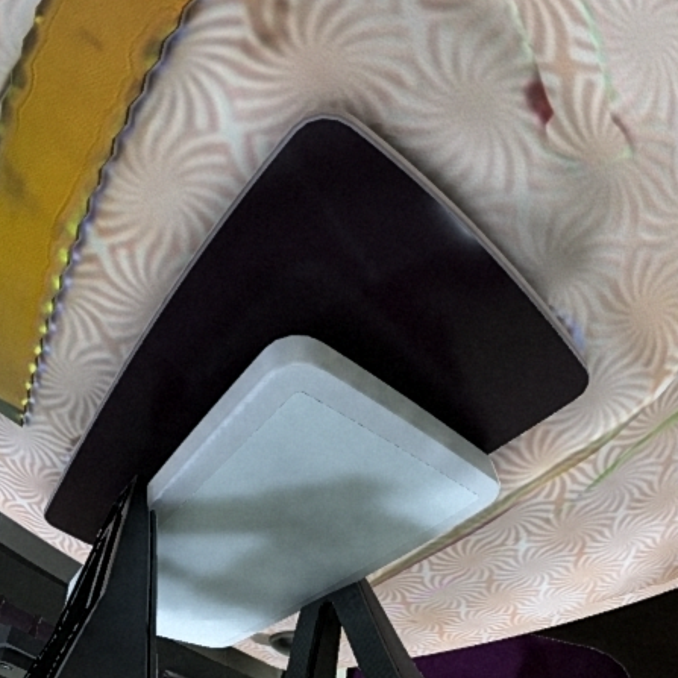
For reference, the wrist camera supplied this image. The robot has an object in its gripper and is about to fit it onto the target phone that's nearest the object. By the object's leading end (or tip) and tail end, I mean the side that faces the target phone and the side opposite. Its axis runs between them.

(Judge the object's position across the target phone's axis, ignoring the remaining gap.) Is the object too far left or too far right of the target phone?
right
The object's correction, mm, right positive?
-1.9 mm
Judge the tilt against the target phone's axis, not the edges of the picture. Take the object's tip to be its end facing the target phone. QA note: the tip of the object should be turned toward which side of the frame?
Right
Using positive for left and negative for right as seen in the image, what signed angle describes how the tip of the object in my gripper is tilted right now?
9°
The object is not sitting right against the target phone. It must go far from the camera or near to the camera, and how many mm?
Near to the camera, by 14.4 mm.
